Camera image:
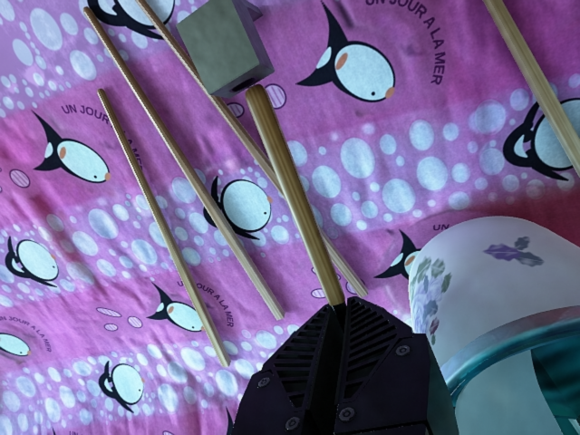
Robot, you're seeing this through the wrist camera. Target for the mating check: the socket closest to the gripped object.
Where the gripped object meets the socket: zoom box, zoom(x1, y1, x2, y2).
zoom(220, 40, 320, 140)
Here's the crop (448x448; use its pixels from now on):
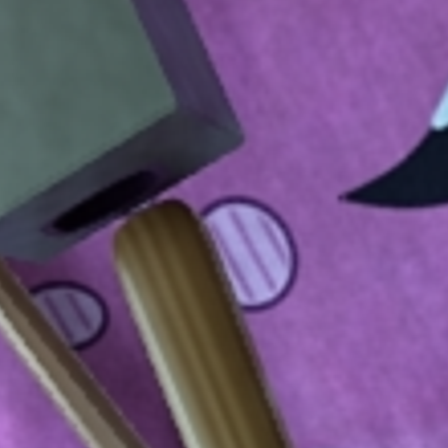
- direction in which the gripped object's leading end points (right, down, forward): [-0.37, -0.93, 0.00]
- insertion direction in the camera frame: [-0.42, -0.90, -0.13]
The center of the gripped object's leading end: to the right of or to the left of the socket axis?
right
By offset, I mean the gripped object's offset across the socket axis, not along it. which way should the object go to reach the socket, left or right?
left
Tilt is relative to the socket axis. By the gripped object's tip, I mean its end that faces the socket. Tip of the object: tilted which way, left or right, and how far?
3° to the right
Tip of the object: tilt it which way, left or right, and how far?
3° to the left
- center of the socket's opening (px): (106, 201)
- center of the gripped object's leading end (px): (149, 215)
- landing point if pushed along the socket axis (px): (142, 200)
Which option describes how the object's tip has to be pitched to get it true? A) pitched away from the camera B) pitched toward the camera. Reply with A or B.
B
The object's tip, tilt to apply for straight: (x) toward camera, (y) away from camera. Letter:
x
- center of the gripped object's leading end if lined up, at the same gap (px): (114, 217)
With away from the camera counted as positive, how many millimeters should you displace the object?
-5.0 mm
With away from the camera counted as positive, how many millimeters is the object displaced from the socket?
5.0 mm
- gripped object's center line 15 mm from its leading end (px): (202, 350)
